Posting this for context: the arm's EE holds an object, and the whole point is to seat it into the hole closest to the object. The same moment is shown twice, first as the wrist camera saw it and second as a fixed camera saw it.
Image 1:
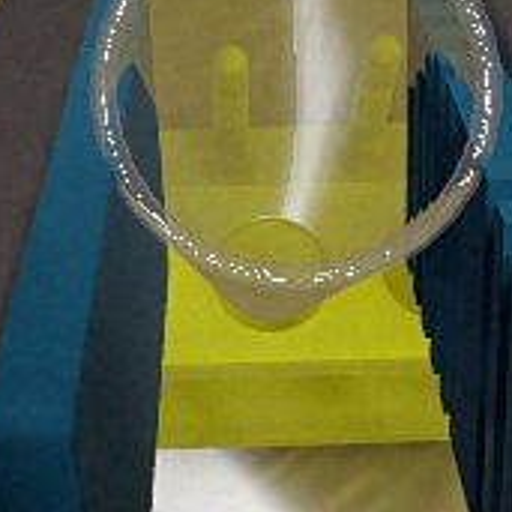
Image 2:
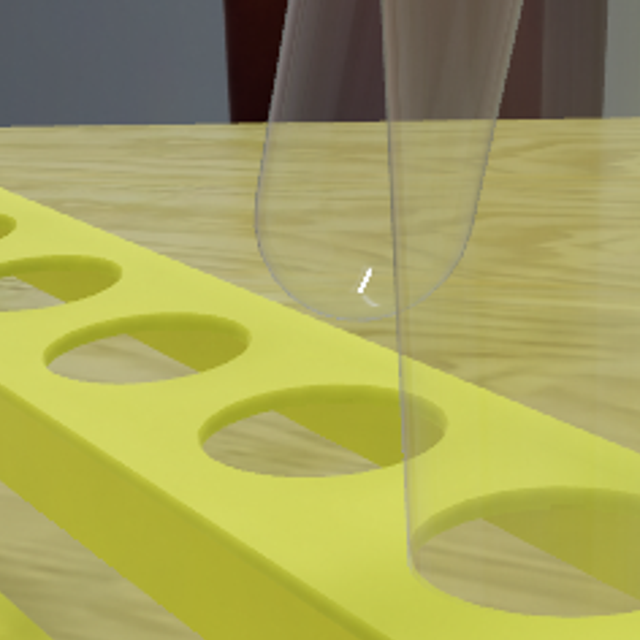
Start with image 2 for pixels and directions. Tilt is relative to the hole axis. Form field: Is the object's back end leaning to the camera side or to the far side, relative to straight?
The back end leans 6° to the far side.
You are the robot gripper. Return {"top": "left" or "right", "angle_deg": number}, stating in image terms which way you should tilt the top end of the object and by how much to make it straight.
{"top": "left", "angle_deg": 12}
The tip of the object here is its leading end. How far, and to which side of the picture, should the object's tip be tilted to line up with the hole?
12° to the right
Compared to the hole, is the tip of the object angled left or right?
Left.
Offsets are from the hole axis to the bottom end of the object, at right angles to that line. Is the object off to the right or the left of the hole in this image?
The right
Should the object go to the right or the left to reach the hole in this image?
The left
